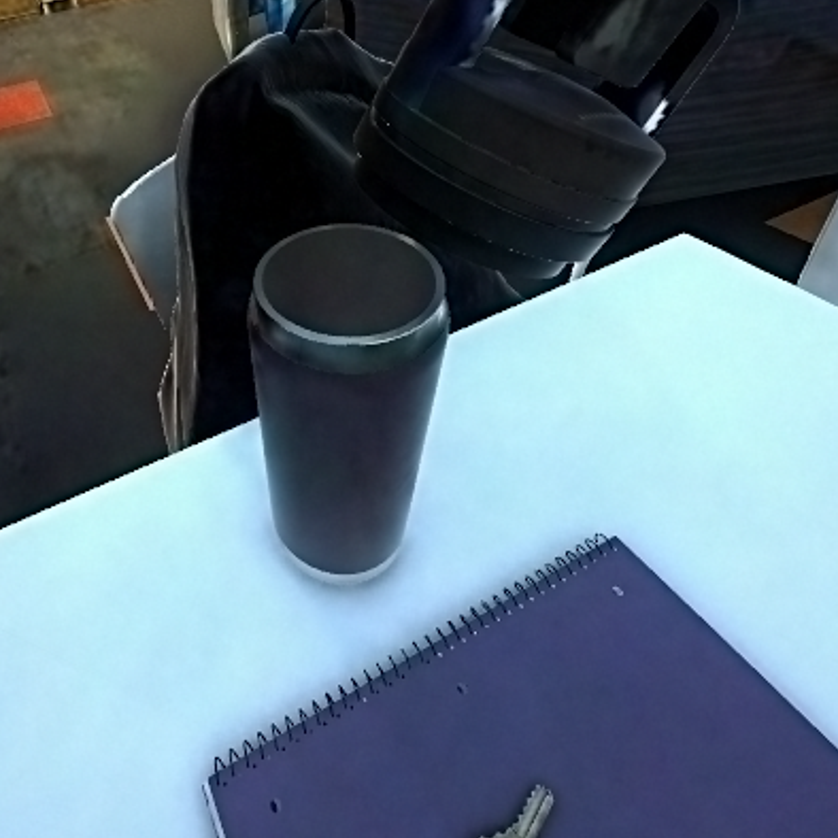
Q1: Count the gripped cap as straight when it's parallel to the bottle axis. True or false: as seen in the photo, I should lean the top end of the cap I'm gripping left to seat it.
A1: True
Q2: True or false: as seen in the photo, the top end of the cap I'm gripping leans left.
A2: False
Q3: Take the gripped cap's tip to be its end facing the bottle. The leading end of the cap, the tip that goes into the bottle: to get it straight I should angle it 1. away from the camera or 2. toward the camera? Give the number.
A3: 1
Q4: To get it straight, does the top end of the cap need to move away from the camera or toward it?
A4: Toward
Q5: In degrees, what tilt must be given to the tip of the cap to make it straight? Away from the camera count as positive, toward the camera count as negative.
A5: +12°
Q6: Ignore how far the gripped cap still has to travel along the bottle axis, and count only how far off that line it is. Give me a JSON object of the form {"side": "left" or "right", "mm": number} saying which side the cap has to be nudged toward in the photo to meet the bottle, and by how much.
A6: {"side": "left", "mm": 34.4}
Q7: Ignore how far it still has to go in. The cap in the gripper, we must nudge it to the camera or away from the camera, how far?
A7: Away from the camera, 19.2 mm.
